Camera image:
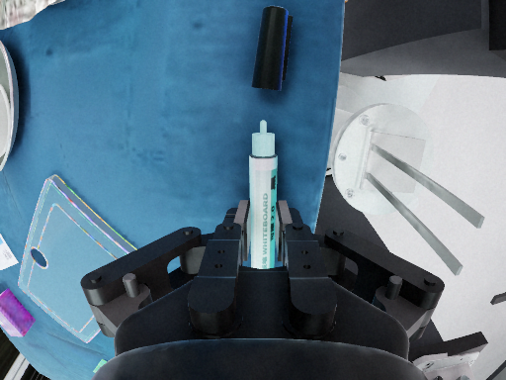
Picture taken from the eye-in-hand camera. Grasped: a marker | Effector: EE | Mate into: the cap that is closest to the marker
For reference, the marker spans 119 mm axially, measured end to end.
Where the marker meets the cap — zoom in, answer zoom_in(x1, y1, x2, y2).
zoom_in(190, 70, 330, 210)
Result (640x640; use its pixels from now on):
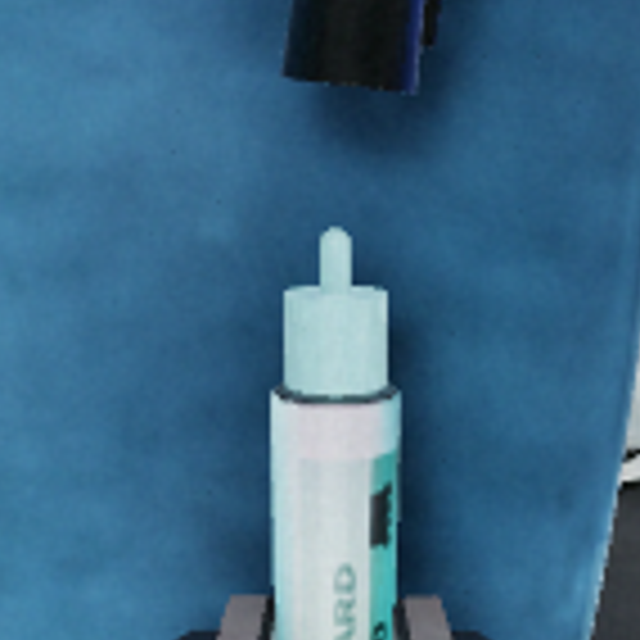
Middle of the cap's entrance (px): (347, 86)
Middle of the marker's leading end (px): (335, 228)
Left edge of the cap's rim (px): (289, 79)
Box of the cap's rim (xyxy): [290, 79, 405, 93]
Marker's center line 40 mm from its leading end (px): (335, 542)
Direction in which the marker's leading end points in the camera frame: [-0.01, -0.93, -0.36]
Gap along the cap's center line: 17 mm
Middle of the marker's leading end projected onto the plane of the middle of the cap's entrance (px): (352, 86)
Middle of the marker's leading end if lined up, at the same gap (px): (331, 225)
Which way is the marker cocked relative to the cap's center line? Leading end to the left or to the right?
Left
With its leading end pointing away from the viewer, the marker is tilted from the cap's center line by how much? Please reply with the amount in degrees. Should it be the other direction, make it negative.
+1
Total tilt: 7 deg
